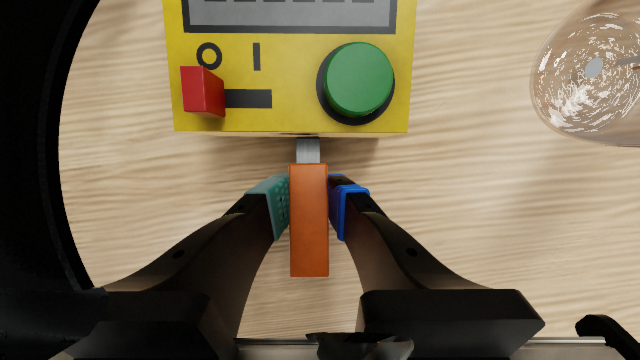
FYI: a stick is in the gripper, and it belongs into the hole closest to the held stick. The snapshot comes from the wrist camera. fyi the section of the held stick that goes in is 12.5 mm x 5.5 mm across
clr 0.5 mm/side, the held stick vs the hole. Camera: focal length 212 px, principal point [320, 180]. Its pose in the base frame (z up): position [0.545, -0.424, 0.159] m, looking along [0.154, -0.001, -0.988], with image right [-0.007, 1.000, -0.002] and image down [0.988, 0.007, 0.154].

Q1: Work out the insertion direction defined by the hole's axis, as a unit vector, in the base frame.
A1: [-1.00, 0.00, 0.00]
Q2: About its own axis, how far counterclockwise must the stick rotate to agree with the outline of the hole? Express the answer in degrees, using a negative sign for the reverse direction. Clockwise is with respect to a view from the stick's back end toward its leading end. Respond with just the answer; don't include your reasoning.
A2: -1
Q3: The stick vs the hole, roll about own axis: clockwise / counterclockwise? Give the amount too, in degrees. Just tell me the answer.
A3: counterclockwise, 1°
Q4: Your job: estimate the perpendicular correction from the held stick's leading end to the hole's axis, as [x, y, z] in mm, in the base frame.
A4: [0.0, -6.7, 3.3]
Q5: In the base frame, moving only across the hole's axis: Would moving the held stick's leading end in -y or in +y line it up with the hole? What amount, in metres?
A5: -y, 0.0067 m
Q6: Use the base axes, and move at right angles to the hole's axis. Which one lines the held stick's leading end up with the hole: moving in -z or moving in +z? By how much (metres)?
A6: Can't tell exactly from this view: probably between 0.0090 m -z and 0.0070 m +z. A closer look or another angle would help.
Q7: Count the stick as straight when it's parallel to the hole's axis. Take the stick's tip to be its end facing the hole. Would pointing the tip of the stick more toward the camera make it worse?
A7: No
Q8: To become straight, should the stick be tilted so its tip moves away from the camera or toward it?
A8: It should be tilted so its tip moves toward the camera.
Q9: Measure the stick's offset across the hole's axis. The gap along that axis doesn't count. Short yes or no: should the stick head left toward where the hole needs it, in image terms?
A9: Yes
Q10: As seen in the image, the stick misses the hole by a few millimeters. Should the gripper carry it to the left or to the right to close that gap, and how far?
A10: To the left, 7.0 mm
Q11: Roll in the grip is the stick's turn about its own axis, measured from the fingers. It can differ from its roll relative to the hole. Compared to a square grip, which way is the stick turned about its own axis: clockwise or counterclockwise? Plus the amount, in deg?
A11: 0°
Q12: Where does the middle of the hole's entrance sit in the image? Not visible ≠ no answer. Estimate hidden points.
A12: [294, 134]
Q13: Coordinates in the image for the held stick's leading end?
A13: [308, 137]
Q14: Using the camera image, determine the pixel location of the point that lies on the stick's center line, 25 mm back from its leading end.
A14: [308, 184]
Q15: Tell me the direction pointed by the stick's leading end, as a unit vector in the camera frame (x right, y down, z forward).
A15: [-0.01, -1.00, 0.02]
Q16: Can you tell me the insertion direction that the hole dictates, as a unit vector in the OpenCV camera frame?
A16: [0.01, -0.99, -0.15]
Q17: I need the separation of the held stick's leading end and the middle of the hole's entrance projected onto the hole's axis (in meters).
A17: 0.0014 m
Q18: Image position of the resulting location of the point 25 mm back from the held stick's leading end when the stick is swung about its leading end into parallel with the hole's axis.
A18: [308, 184]
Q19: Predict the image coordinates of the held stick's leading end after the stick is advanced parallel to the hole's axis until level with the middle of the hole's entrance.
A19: [308, 134]
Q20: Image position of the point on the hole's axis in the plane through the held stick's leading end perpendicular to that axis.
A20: [294, 136]
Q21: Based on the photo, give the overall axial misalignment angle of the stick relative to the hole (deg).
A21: 10°
